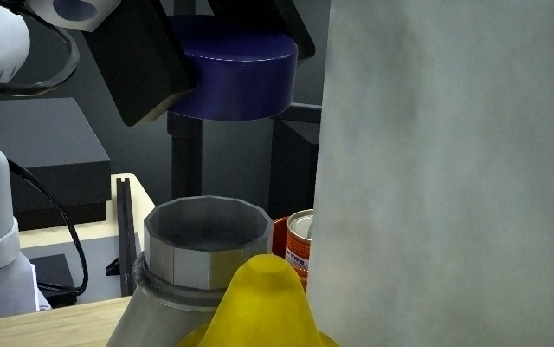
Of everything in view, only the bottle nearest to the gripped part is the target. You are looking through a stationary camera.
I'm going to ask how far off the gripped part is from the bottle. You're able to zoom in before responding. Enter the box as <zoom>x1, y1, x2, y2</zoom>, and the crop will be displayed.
<zoom>100, 10, 420, 330</zoom>
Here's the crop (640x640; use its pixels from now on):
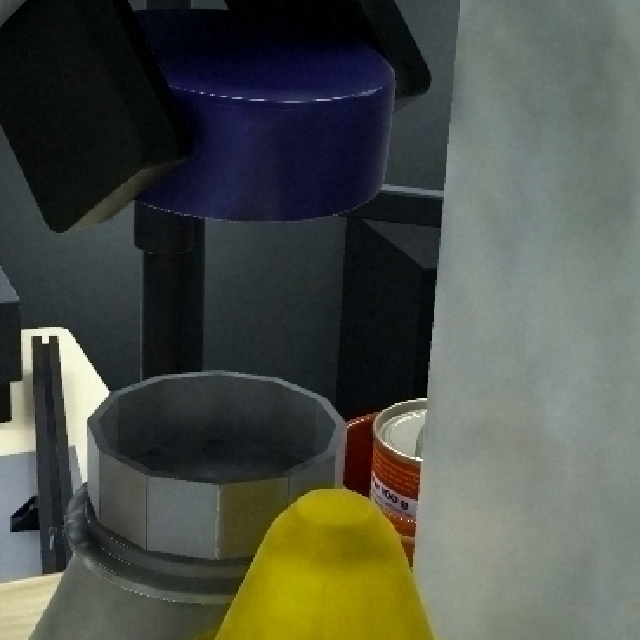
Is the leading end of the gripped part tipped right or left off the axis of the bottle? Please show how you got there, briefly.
Leading end at (229, 158)
10 mm back along its center line: (236, 83)
If it were straight, that would be at (230, 80)
The difference has a component of 5.2 px right
At about 8.04 px/mm, that's 5.2 / 8.04 = 0.6 mm
Its back end leans asin(0.6 / 10) = 3° that way, so its leading end points left
So: Left
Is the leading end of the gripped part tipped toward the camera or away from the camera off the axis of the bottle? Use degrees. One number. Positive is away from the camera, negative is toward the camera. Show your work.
If it were straight, the gripped part would be seen about 76° from end-on
It's seen about 69° from end-on
Its back end leans 76 - 69 = 7° toward the camera, so its leading end points away from the camera
So: 7
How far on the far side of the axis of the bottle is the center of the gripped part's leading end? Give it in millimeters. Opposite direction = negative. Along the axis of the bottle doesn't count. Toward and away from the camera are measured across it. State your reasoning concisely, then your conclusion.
Leading end at (229, 158), bottle at (218, 421)
Gap along the axis ≈ 34.4 mm
Pushed straight on, it lands at (223, 403)
Its miss has a component of 18.7 px away from the camera
Scale that way ≈ 3.15 px/mm
Offset = 18.7 / 3.15 = 5.9 mm
So: 5.9
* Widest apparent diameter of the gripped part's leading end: 315 px
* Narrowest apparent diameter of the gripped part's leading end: 114 px
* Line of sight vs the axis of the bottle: 64°
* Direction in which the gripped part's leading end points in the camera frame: [-0.13, 0.88, 0.46]
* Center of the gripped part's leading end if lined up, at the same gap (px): (224, 170)
